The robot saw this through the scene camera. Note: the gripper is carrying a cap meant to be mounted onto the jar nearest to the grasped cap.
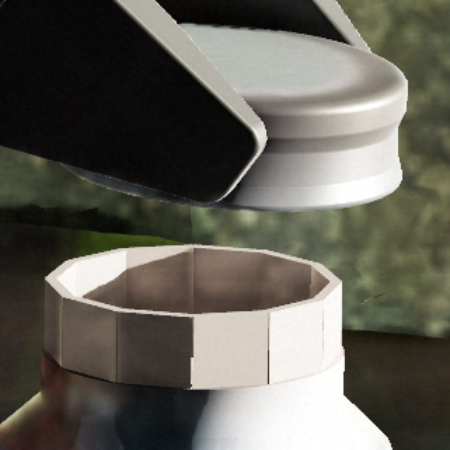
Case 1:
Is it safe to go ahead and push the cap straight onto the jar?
Not yet. Swing the cap's tail end 4° to the left, pivoting on its bottom. Move the cap 3.9 mm to the left and 2.5 mm further from the camera. Then push it straight on.
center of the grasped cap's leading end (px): [227, 166]
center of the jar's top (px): [193, 279]
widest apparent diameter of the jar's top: 291 px
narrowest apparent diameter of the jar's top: 70 px
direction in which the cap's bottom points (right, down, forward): [-0.09, 0.96, 0.25]
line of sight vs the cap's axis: 76°
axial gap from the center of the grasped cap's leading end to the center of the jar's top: 14.8 mm
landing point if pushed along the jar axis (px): [226, 285]
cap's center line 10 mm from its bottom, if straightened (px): [229, 85]
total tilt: 4°
